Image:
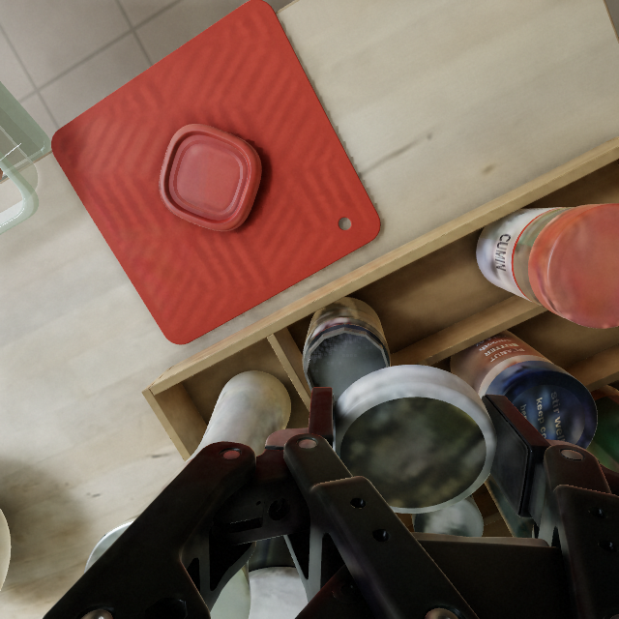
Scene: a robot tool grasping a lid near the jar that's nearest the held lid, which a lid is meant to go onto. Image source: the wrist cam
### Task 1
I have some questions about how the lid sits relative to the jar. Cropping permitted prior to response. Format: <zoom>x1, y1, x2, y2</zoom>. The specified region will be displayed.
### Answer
<zoom>200, 249, 570, 619</zoom>
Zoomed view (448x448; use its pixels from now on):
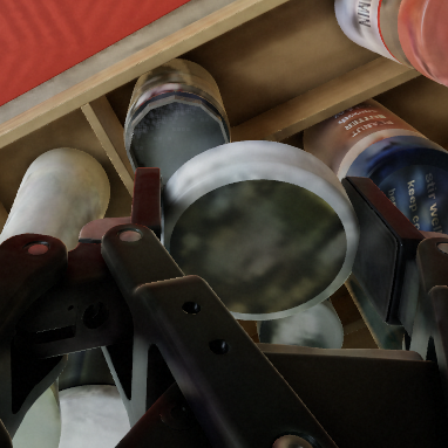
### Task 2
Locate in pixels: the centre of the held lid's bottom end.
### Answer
x=250, y=220
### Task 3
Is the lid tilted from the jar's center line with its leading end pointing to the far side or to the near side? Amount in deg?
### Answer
14° to the near side
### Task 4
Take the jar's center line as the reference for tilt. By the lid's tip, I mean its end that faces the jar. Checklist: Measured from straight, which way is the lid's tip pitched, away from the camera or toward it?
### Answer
The tip is pitched 14° toward the camera.
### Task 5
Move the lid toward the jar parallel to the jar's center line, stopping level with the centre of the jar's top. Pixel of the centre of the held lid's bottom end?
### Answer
x=219, y=119
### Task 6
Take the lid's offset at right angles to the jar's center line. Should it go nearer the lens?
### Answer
No
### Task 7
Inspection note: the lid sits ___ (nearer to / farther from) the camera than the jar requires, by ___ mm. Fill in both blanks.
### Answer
Nearer to, 12 mm
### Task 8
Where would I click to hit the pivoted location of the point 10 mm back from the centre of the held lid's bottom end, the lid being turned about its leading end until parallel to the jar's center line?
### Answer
x=255, y=237
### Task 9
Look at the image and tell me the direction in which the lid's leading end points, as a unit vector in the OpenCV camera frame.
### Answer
[0.07, -0.43, 0.90]
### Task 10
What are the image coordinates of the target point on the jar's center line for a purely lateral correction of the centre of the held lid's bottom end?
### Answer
x=180, y=266
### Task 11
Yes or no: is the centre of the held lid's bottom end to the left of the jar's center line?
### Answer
no
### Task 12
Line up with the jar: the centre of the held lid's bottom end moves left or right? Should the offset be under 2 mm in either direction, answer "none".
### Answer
left
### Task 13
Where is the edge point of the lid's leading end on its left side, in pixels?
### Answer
x=154, y=229
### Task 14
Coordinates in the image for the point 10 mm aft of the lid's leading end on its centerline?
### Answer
x=255, y=245
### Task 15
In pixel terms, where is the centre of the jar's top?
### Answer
x=177, y=149
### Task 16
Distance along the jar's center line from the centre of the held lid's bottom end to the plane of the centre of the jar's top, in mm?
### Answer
103 mm
